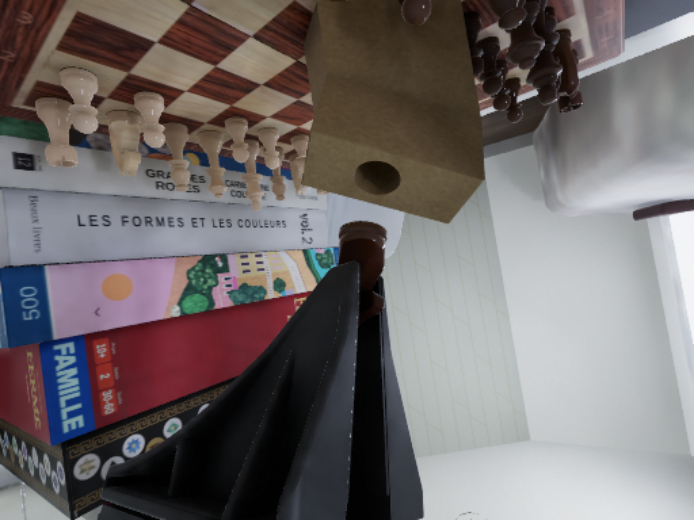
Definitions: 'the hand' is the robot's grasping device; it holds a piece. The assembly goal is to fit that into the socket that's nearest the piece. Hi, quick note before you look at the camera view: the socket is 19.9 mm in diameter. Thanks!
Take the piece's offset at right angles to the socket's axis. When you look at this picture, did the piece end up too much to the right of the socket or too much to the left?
left

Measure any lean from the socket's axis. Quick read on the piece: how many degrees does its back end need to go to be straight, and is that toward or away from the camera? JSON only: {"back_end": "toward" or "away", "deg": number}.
{"back_end": "toward", "deg": 7.4}

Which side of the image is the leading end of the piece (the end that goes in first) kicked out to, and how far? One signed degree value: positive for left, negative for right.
4.7°

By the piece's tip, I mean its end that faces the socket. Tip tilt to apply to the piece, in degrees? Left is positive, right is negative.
-4.7°

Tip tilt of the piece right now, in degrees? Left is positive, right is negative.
+4.7°
